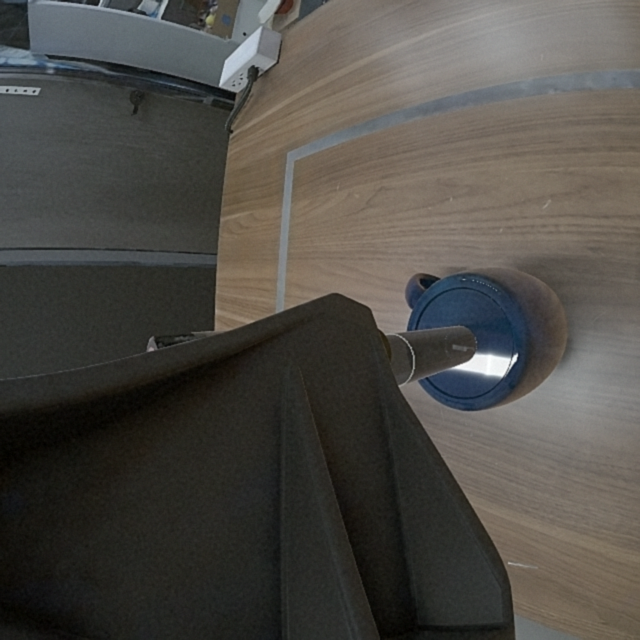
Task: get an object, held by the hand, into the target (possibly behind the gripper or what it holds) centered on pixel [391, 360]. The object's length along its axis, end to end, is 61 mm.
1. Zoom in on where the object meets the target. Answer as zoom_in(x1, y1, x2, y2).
zoom_in(340, 240, 490, 390)
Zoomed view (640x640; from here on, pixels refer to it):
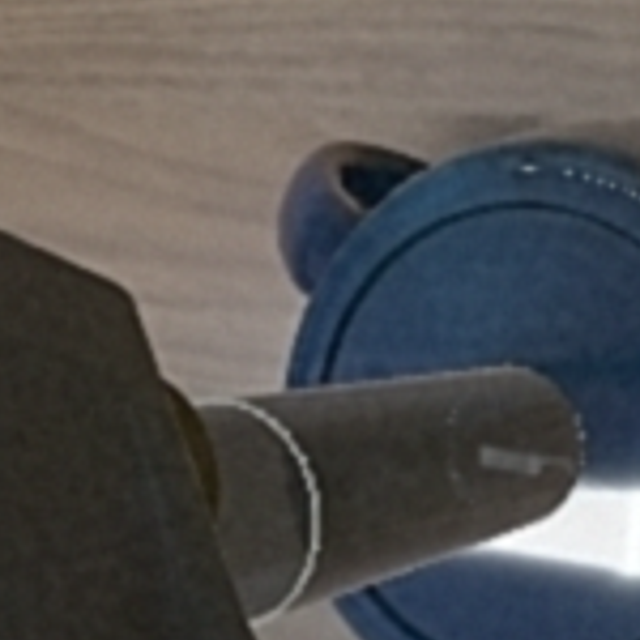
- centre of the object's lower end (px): (130, 481)
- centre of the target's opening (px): (219, 514)
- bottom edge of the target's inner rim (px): (239, 624)
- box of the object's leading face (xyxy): [46, 365, 224, 594]
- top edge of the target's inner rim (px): (198, 405)
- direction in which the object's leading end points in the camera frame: [0.75, -0.04, 0.66]

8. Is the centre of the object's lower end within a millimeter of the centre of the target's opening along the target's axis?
no
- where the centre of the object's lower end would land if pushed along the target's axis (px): (273, 456)

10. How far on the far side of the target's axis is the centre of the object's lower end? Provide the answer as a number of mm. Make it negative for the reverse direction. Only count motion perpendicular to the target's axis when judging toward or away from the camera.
-6.3

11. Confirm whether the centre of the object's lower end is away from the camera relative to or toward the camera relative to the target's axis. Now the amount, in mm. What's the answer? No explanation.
toward, 6.3 mm

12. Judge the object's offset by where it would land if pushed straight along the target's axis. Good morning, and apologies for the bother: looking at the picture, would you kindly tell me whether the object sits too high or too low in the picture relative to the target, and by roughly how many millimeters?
Too high, by 3.7 mm

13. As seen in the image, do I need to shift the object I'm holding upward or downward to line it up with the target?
downward
